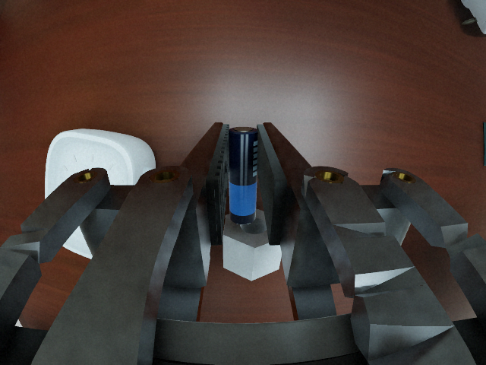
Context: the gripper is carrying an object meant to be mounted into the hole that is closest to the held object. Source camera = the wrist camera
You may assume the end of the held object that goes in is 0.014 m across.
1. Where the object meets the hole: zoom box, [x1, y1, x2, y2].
[180, 140, 300, 260]
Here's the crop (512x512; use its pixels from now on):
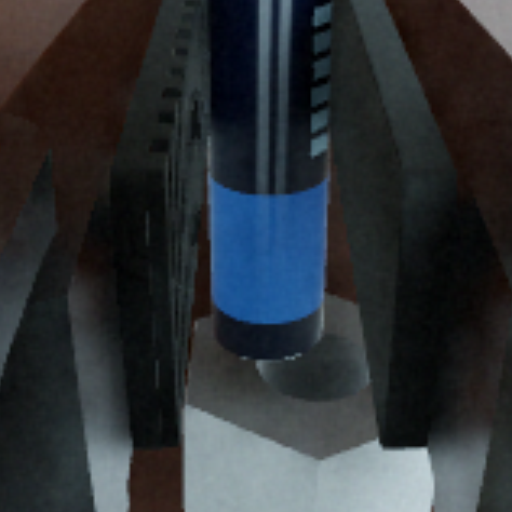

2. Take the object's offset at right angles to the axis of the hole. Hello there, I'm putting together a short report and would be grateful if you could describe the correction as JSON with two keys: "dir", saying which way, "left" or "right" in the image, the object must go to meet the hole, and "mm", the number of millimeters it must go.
{"dir": "right", "mm": 6.4}

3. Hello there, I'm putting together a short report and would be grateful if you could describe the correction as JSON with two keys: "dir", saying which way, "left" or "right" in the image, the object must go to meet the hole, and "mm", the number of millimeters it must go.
{"dir": "right", "mm": 6.4}

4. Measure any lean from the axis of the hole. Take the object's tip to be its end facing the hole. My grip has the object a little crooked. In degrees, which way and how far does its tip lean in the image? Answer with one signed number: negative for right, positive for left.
-2°

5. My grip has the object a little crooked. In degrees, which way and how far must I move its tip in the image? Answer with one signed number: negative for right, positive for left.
2°
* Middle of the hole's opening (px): (315, 364)
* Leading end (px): (267, 341)
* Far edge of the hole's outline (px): (316, 331)
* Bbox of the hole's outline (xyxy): [257, 331, 373, 401]
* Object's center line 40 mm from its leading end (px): (269, 41)
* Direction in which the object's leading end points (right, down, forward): [-0.01, 0.90, 0.43]
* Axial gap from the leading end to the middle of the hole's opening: 3.4 mm
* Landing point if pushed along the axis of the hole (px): (266, 362)
